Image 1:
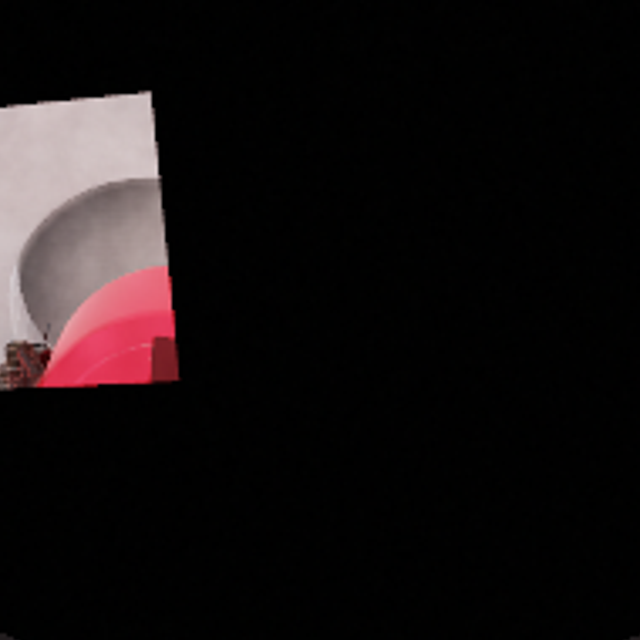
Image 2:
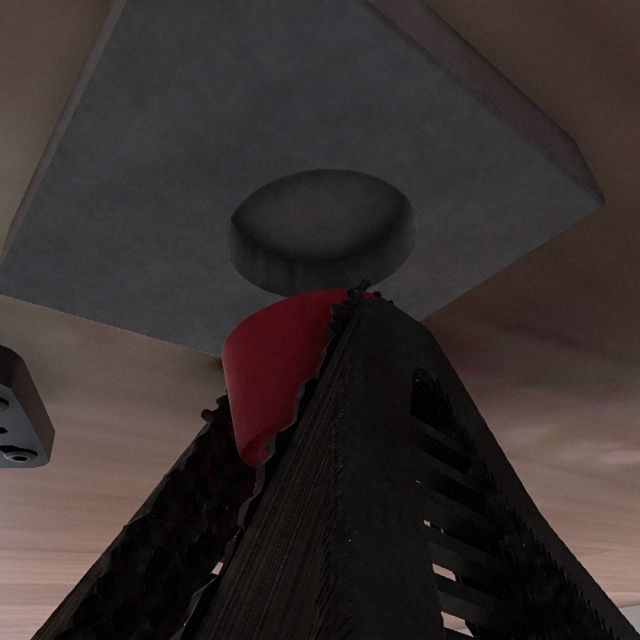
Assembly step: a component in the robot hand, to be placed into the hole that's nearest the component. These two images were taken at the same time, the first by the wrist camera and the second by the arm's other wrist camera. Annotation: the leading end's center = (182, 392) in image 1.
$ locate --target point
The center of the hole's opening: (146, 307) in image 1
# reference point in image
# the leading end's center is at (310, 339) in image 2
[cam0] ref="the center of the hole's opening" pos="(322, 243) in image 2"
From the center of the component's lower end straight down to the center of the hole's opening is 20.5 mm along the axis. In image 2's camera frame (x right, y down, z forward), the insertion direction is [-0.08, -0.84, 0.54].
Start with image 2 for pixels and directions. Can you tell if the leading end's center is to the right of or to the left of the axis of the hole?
left
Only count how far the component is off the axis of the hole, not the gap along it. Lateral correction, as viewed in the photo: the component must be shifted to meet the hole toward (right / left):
Right
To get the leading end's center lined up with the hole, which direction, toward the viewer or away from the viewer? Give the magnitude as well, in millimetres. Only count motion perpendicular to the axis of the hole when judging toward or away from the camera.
1.8 mm toward
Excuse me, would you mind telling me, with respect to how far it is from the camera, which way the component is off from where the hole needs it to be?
Too far from the camera
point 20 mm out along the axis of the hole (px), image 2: (331, 329)
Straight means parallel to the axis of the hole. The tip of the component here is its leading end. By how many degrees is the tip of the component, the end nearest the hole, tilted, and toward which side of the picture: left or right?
9° to the left
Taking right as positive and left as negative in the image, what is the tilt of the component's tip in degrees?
-9°
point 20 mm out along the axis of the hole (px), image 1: (147, 381)
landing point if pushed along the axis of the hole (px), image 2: (303, 251)
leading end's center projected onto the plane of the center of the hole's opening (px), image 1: (177, 314)
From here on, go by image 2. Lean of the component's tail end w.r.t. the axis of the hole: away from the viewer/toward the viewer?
away
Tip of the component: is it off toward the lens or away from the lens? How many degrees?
Toward the lens, 4°
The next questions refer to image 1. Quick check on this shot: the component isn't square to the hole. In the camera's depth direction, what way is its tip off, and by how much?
Away from the camera, 9°
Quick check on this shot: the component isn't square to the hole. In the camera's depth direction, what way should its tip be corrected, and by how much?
Toward the camera, 9°
